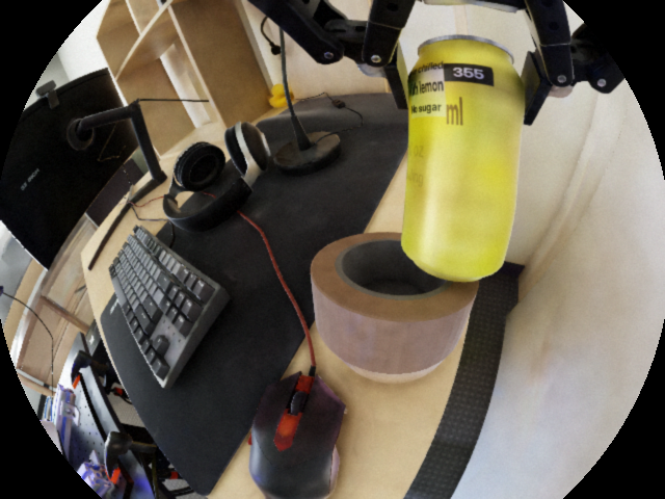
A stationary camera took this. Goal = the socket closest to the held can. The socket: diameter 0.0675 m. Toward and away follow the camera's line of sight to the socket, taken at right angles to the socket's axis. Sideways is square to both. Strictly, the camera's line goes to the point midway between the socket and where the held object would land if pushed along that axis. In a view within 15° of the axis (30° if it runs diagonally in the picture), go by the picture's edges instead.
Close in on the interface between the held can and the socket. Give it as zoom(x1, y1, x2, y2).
zoom(285, 30, 665, 410)
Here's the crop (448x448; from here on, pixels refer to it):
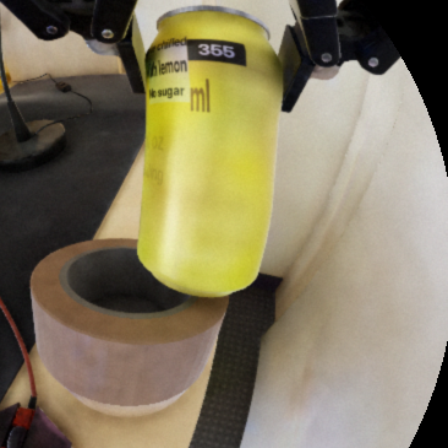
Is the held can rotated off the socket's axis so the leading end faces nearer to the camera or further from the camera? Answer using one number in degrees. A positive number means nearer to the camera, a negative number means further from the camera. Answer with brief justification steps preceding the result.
If it were straight, the held can would be seen about 64° from end-on
It's seen about 65° from end-on
Its rear end leans 65 - 64 = 1° further from the camera, so its leading end points nearer to the camera
Final answer: 1
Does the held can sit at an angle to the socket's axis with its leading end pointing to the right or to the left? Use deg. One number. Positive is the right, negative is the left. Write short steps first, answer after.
Leading end at (194, 272)
50 mm back along its center line: (210, 176)
If it were straight, that would be at (208, 176)
The difference has a component of 2.1 px to the right
At about 2.03 px/mm, that's 2.1 / 2.03 = 1.0 mm
Its rear end leans asin(1.0 / 50) = 1° that way, so its leading end points to the left
Final answer: -1
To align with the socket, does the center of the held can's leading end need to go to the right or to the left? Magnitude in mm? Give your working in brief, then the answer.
Leading end at (194, 272), socket at (131, 274)
Gap along the axis ≈ 2.2 mm
Pushed straight in, it lands at (193, 275)
Its miss has a component of 62.3 px to the right
Scale that way ≈ 1.87 px/mm
Offset = 62.3 / 1.87 = 33.3 mm
Final answer: Left, 33.3 mm
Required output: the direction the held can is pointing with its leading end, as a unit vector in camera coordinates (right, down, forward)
[0.02, 0.90, 0.43]
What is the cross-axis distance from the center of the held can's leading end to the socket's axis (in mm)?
34.6 mm
